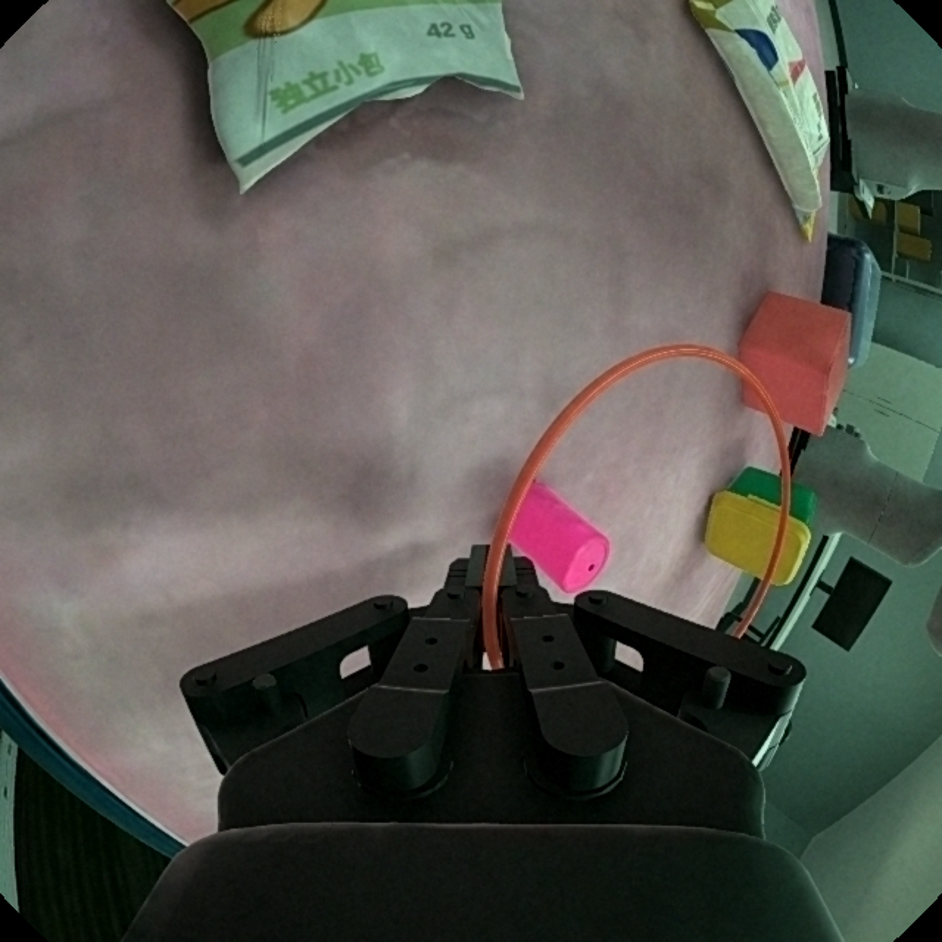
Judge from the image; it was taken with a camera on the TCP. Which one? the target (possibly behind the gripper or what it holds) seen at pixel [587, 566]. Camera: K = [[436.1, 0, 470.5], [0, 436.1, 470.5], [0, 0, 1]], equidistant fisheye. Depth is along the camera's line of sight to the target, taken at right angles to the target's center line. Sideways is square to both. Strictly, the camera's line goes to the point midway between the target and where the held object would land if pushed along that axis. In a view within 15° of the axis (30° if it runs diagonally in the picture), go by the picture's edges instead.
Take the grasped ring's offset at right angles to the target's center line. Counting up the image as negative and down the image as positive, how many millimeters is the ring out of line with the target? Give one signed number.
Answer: -21 mm
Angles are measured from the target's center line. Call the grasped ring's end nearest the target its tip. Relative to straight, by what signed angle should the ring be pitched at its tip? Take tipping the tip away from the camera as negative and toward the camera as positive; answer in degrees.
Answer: +19°
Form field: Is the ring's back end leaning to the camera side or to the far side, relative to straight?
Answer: The back end leans 19° to the camera side.
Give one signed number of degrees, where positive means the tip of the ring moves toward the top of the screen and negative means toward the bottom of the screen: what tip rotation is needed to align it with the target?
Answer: 3
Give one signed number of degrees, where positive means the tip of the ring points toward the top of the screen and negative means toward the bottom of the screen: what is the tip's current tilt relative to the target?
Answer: -3
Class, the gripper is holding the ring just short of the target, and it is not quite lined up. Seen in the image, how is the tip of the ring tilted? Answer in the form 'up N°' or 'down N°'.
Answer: down 3°
